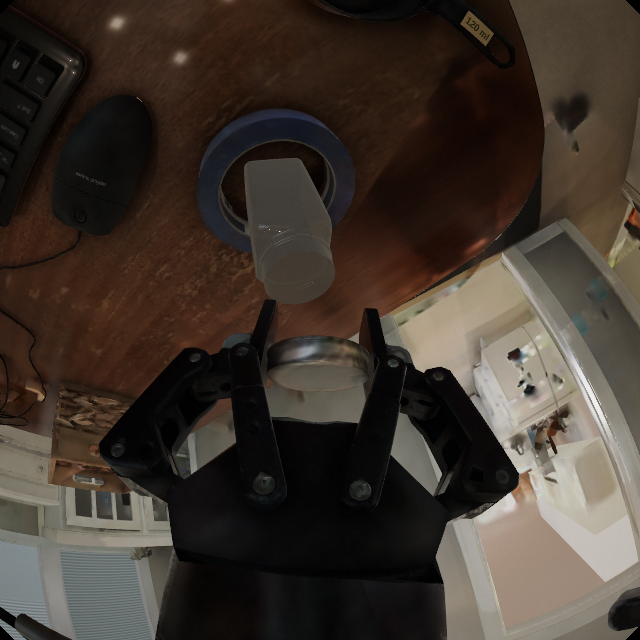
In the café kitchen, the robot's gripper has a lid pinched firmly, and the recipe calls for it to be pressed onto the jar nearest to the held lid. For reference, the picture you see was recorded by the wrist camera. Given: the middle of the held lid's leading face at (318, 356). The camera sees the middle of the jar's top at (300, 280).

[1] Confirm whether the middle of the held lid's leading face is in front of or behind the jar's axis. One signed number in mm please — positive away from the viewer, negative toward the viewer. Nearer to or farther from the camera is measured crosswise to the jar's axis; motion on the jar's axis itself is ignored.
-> 9

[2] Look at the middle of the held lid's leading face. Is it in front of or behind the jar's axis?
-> Behind

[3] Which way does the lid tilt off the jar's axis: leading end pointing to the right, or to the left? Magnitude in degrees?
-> Right, 16 degrees

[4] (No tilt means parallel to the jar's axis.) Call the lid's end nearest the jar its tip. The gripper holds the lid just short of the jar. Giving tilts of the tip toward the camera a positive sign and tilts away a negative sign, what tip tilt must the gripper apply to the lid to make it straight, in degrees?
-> -6°

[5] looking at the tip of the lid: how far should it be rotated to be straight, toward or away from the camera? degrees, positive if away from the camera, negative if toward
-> +6°
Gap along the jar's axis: 39 mm
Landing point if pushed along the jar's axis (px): (300, 291)
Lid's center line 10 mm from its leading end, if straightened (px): (323, 376)
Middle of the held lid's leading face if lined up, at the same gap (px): (319, 346)
